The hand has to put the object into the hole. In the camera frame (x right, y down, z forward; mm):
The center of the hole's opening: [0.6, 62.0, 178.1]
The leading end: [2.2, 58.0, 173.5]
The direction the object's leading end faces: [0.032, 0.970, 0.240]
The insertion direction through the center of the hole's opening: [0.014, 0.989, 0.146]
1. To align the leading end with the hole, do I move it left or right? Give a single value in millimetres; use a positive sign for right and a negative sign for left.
-1.7
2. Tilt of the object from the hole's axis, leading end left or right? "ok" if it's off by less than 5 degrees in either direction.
ok
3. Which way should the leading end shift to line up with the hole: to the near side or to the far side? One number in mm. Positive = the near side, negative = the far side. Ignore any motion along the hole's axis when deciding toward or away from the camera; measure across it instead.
-4.0
